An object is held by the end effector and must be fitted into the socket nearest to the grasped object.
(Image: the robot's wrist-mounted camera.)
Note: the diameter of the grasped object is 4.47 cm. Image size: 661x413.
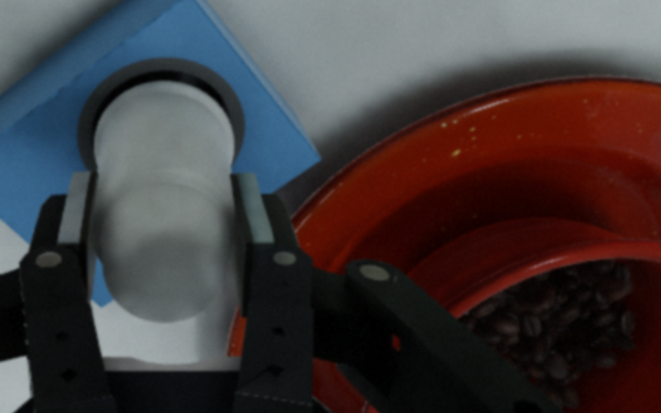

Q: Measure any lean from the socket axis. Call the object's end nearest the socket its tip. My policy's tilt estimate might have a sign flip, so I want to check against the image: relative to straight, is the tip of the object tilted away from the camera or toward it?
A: The tip is tilted away from the camera.
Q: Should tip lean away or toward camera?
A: toward
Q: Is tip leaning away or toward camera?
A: away
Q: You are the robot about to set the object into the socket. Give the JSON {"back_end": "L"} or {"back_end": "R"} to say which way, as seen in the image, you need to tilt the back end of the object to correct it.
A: {"back_end": "R"}
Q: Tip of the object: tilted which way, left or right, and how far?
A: 4.9° to the right
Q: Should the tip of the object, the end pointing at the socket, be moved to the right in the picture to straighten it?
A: No
